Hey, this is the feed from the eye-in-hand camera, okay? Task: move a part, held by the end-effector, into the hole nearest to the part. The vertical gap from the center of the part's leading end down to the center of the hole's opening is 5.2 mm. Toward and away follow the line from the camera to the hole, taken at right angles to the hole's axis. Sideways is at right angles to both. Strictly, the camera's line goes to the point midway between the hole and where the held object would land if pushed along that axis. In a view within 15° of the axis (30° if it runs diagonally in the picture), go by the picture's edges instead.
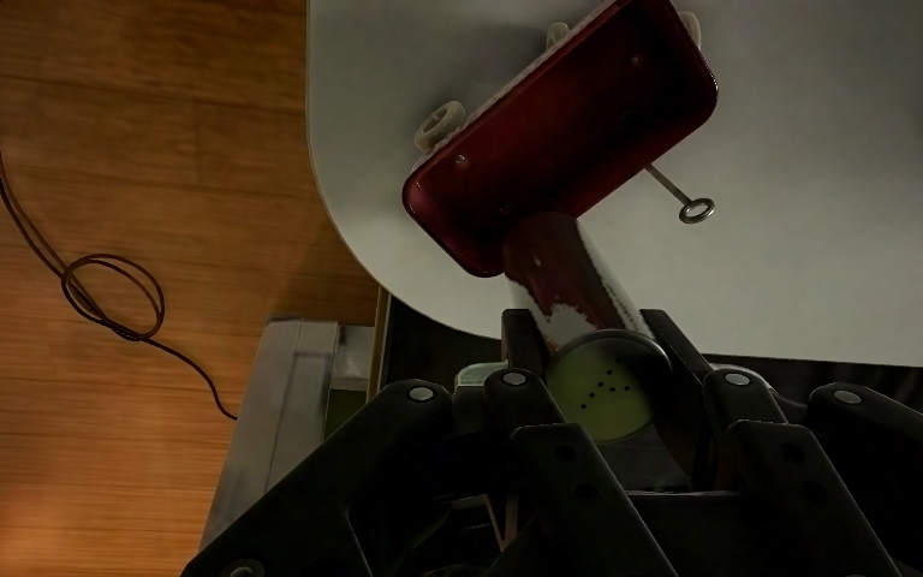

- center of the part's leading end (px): (546, 254)
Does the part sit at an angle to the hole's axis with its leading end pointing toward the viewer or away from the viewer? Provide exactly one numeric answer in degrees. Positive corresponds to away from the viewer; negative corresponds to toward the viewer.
7
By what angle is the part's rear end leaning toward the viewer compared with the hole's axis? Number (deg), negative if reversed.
7
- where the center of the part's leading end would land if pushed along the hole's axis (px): (543, 247)
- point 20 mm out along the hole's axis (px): (571, 173)
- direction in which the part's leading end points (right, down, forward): [-0.04, -0.42, 0.90]
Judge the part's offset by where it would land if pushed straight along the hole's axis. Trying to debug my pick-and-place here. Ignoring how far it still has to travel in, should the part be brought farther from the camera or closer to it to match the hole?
Closer
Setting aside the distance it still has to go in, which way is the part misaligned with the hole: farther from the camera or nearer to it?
Farther
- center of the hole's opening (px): (557, 150)
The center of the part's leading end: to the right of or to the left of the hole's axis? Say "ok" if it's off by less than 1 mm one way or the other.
left
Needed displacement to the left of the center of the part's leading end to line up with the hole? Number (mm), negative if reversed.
-18
